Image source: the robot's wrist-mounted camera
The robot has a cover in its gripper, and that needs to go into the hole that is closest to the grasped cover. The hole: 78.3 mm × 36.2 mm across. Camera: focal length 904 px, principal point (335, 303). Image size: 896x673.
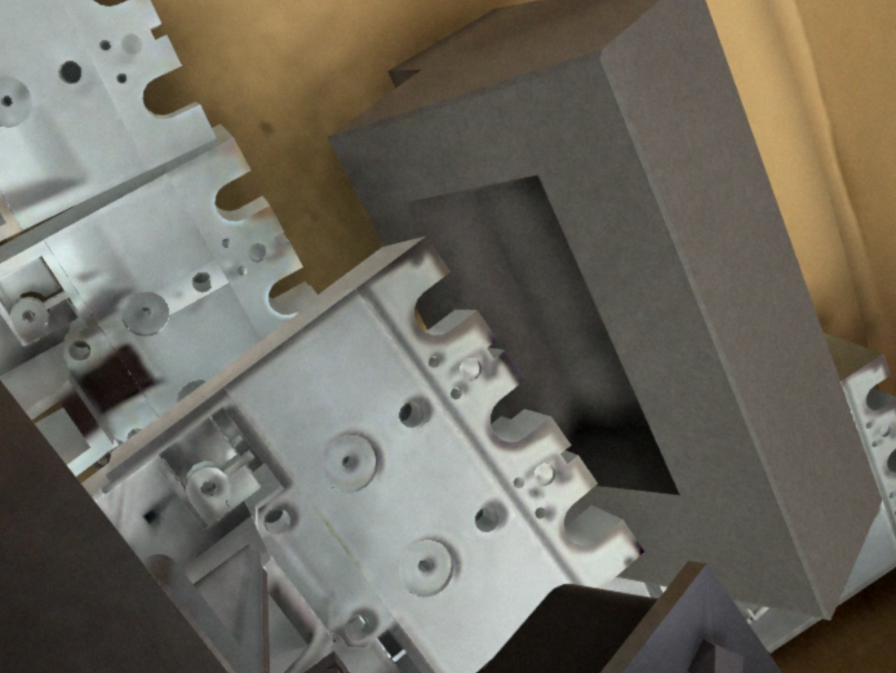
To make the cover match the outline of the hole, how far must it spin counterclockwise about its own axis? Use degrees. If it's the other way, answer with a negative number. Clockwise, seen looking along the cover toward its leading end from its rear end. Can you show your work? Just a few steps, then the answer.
Across its leading end, its midline runs from (402, 242) to (603, 530)
Matched to the hole, that would run from (417, 243) to (582, 517)
So it's rolled about 14° counterclockwise
=> -14

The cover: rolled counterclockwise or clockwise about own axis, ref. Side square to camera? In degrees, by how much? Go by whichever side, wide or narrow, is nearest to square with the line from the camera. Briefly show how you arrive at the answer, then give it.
Across its leading end, its midline runs from (402, 242) to (603, 530)
Square to the camera, that would run from (392, 252) to (626, 537)
So it's rolled about 18° clockwise
=> clockwise, 18°

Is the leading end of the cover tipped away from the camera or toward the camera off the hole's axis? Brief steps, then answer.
If it were straight, the cover would be seen about 53° from end-on
It's seen about 76° from end-on
Its rear end leans 76 - 53 = 23° away from the camera, so its leading end points toward the camera
=> toward

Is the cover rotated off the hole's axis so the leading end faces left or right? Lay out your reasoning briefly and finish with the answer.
Leading end at (505, 389)
50 mm back along its center line: (312, 542)
If it were straight, that would be at (357, 561)
The difference has a component of 48.5 px left
At about 5.43 px/mm, that's 48.5 / 5.43 = 8.9 mm
Its rear end leans asin(8.9 / 50) = 10° that way, so its leading end points right
=> right

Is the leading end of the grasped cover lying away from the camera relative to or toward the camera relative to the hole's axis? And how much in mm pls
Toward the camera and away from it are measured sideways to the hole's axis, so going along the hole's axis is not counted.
toward, 0.2 mm

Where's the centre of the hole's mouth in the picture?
(540, 347)

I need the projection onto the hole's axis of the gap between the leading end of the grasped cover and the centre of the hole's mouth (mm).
15.1 mm

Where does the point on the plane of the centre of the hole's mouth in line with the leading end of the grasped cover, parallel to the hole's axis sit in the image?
(541, 347)
